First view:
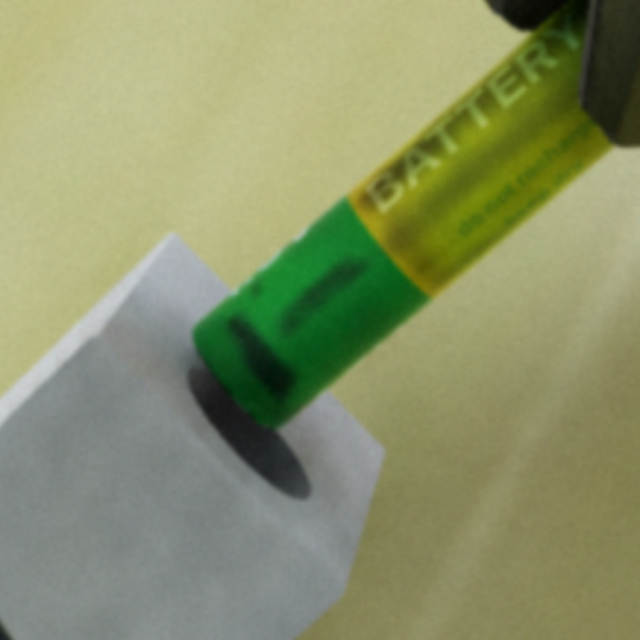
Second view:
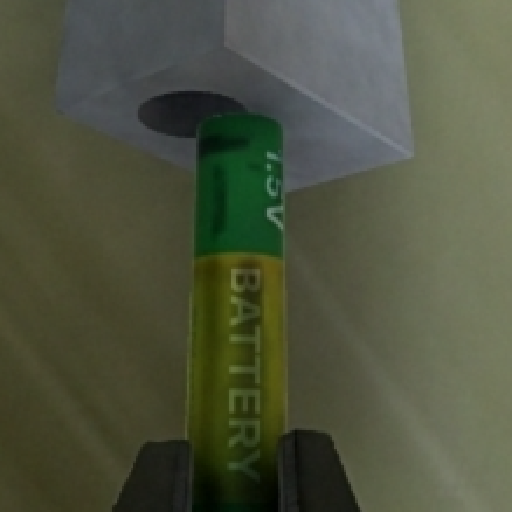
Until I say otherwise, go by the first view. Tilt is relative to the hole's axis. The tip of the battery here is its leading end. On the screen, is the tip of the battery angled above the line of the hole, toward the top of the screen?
Yes
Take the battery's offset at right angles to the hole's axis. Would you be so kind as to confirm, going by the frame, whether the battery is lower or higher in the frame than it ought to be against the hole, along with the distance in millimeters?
Higher, 3.8 mm
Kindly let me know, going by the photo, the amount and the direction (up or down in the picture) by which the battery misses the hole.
Up, 3.8 mm
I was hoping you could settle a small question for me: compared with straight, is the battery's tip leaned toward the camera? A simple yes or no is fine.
Yes
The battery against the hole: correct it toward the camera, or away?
toward the camera
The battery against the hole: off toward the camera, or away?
away
